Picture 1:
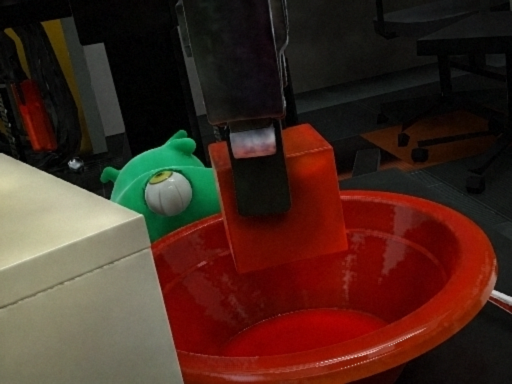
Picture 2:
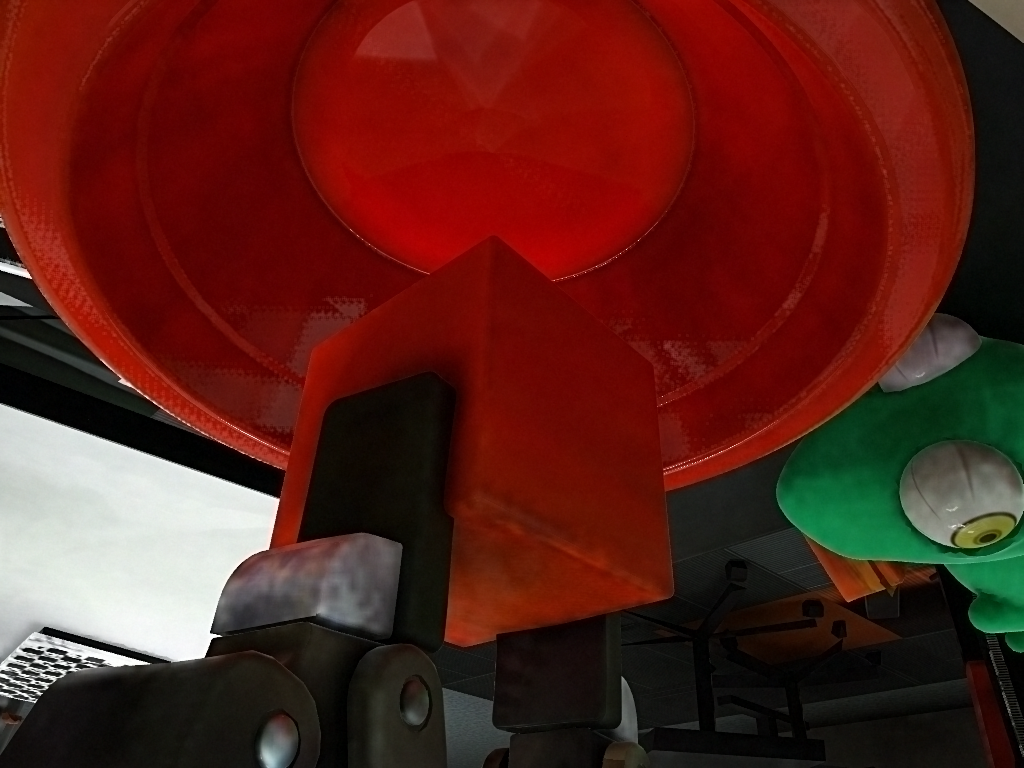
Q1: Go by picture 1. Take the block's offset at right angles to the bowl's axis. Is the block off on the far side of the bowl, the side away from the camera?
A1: Yes
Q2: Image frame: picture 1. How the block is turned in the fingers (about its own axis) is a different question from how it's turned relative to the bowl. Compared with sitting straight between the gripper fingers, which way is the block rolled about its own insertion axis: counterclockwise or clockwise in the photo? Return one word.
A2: counterclockwise
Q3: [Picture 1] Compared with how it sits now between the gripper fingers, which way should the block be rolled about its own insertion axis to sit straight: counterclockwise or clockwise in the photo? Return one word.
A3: clockwise
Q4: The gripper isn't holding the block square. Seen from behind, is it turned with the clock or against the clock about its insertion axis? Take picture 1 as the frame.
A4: It's turned against the clock.
